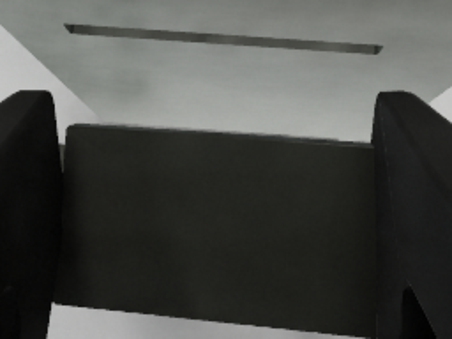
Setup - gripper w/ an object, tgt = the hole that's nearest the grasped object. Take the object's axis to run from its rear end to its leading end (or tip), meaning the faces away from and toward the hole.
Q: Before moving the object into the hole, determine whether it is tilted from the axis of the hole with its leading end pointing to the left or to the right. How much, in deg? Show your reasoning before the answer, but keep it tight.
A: Leading end at (221, 133)
10 mm back along its center line: (215, 253)
If it were straight, that would be at (211, 256)
The difference has a component of 3.1 px to the right
At about 11.76 px/mm, that's 3.1 / 11.76 = 0.3 mm
Its rear end leans asin(0.3 / 10) = 2° that way, so its leading end points to the left
Answer: left, 2°
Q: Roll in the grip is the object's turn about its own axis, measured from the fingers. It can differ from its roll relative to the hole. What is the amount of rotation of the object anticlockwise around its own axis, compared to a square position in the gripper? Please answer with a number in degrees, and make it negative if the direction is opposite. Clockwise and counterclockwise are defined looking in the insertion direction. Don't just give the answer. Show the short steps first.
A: Across its leading end, its midline runs from (70, 123) to (381, 144)
Square in the fingers, that would run from (63, 126) to (378, 141)
So it's rolled about 10° anticlockwise
Answer: 10
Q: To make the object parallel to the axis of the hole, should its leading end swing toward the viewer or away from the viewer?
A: away
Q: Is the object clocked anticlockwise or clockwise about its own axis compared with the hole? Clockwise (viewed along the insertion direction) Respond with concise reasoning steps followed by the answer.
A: Across its leading end, its midline runs from (70, 123) to (381, 144)
Matched to the hole, that would run from (63, 126) to (379, 141)
So it's rolled about 9° anticlockwise
Answer: anticlockwise
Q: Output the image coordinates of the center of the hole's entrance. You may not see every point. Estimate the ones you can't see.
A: (223, 39)
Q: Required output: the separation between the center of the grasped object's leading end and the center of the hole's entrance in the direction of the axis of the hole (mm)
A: 8.5 mm
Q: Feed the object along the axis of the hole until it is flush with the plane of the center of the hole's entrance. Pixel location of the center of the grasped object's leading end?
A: (227, 39)
